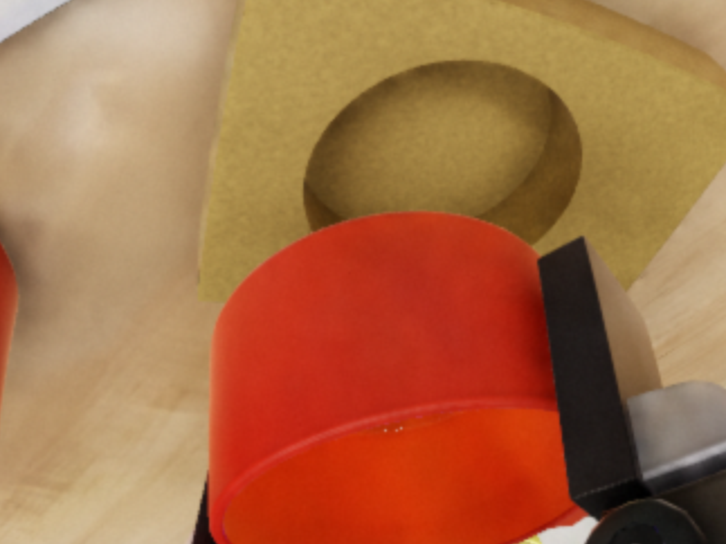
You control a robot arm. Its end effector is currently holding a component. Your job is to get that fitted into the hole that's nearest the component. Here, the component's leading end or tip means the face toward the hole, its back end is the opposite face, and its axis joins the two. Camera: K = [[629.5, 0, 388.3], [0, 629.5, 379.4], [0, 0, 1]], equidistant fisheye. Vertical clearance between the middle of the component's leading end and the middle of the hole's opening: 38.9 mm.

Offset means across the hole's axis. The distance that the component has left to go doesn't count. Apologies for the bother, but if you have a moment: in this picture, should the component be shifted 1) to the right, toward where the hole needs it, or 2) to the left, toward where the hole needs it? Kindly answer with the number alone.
1
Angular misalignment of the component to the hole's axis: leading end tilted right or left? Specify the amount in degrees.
0 degrees
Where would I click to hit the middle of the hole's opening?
(448, 187)
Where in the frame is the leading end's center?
(387, 337)
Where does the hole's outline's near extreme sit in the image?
(417, 66)
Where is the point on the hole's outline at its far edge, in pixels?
(469, 278)
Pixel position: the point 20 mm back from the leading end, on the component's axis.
(409, 436)
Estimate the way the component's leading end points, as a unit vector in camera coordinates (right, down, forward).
[-0.17, -0.82, 0.55]
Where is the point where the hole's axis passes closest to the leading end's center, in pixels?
(499, 321)
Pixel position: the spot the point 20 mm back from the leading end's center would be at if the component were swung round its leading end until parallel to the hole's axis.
(409, 436)
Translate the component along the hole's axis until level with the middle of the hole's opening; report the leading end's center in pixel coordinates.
(355, 198)
